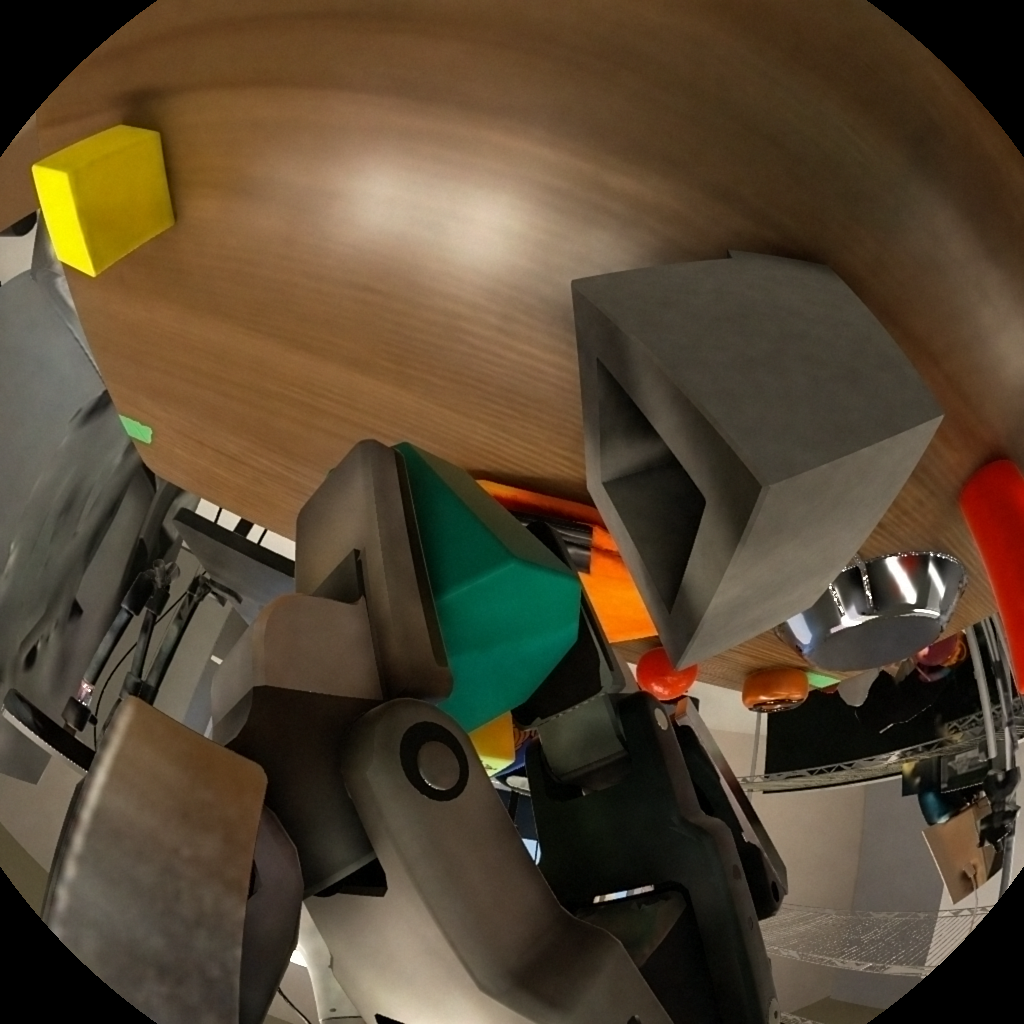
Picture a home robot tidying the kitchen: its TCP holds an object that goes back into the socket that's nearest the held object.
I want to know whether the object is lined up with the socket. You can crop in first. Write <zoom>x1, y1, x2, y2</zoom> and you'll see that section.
<zoom>280, 250, 820, 790</zoom>
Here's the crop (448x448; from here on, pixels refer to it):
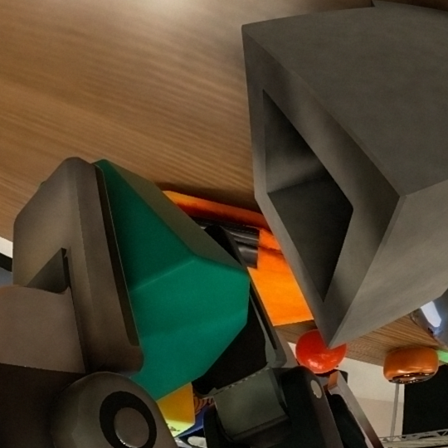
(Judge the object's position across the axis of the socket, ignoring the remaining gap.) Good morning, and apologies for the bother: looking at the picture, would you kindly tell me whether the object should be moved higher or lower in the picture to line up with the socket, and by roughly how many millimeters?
Higher, by 3.6 mm
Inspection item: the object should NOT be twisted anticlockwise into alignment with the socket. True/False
True
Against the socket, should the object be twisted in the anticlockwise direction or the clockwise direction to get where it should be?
clockwise
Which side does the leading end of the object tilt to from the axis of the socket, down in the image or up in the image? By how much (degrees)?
up, 7.2°
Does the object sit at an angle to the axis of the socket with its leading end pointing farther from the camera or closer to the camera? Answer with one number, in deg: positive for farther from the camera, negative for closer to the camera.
20.4
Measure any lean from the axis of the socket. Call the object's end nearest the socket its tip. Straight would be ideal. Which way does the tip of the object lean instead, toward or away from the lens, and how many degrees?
Away from the lens, 20.4°
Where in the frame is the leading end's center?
(195, 246)
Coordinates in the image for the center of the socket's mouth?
(297, 197)
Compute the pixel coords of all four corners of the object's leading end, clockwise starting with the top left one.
(151, 176), (252, 268), (248, 327), (160, 231)
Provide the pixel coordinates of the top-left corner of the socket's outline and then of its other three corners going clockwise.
(262, 87), (354, 207), (323, 303), (266, 192)
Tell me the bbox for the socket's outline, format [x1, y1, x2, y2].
[262, 87, 354, 303]
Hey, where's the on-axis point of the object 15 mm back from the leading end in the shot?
(137, 273)
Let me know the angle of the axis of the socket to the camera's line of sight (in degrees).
71.2°
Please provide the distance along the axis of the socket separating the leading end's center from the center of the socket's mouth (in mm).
26.6 mm
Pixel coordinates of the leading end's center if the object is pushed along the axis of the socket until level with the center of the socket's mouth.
(302, 211)
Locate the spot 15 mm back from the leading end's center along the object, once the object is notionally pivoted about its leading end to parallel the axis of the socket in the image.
(133, 265)
